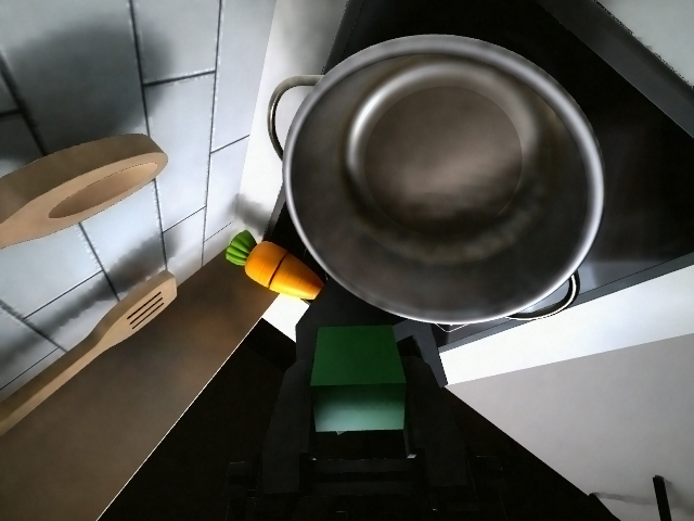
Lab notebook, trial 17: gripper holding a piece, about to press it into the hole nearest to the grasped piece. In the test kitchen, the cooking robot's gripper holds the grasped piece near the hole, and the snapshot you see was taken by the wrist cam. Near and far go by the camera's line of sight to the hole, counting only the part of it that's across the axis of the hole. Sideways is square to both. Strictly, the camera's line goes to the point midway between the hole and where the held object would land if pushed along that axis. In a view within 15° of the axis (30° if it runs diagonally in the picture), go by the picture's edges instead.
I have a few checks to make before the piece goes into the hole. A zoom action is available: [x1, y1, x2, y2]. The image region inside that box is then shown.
[210, 170, 490, 450]
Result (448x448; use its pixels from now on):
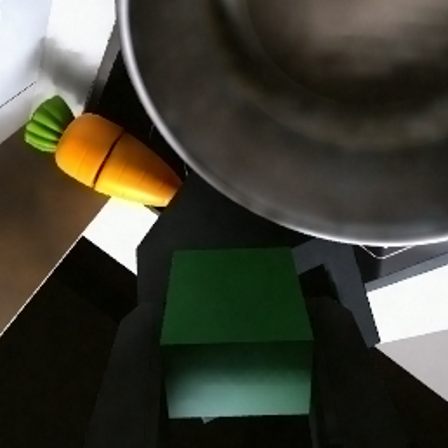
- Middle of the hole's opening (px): [290, 312]
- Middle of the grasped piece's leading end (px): [233, 281]
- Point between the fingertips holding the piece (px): [234, 312]
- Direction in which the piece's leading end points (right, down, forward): [0.00, -0.39, 0.92]
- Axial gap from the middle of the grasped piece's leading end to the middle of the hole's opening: 7.3 mm
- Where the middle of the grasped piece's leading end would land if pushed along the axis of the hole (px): [228, 267]
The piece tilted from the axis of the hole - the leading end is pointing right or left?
Right
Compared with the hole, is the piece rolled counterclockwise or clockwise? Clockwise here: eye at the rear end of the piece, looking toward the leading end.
Clockwise
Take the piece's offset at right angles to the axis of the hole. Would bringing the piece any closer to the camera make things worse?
Yes
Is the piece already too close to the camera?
Yes
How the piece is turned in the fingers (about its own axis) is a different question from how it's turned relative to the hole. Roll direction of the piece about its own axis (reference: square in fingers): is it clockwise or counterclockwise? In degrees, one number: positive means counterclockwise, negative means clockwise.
0
